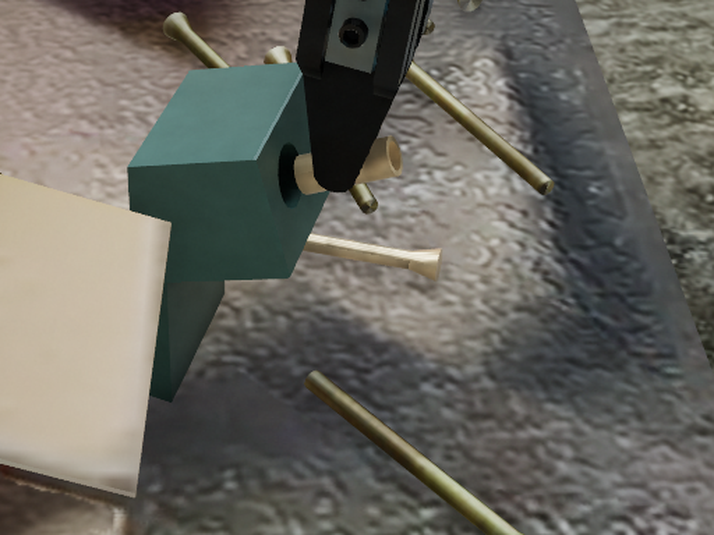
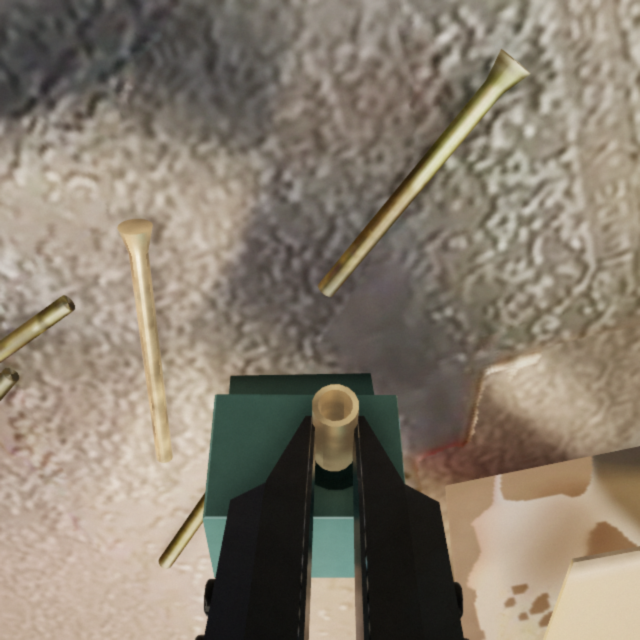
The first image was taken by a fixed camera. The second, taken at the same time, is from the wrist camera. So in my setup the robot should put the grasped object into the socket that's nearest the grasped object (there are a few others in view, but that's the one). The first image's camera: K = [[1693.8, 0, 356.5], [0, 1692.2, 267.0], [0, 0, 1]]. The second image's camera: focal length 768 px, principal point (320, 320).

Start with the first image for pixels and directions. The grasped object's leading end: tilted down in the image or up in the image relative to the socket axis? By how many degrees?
8.0° down
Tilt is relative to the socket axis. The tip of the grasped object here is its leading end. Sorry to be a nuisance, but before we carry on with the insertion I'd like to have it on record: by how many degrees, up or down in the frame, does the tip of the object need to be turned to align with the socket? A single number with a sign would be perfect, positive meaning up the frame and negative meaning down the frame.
+8.0°
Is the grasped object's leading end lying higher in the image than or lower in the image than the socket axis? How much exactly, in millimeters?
0.0 mm
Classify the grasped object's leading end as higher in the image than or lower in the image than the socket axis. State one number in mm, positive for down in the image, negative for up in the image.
0.0
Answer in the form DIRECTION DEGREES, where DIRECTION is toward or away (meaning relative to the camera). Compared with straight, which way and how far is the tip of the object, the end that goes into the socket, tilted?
away 3.2
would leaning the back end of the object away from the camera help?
yes
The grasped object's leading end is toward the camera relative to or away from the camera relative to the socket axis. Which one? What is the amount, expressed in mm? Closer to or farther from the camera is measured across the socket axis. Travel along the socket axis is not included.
0.2 mm away
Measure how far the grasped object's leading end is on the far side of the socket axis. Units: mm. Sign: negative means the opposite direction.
0.2
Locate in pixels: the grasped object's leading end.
(302, 175)
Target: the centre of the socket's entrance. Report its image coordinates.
(290, 175)
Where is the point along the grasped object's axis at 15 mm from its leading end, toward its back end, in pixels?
(368, 161)
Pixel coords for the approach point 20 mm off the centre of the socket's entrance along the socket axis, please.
(381, 170)
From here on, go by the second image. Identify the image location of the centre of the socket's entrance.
(334, 459)
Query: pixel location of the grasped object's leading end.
(334, 451)
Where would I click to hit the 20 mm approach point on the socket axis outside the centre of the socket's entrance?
(338, 401)
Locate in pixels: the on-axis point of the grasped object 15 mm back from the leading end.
(335, 419)
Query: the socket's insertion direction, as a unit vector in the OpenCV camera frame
[-0.02, 0.66, 0.75]
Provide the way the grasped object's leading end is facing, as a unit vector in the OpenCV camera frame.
[0.00, 0.54, 0.84]
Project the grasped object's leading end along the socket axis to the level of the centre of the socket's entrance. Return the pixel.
(333, 458)
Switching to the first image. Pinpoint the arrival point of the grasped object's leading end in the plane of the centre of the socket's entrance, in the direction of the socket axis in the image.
(290, 175)
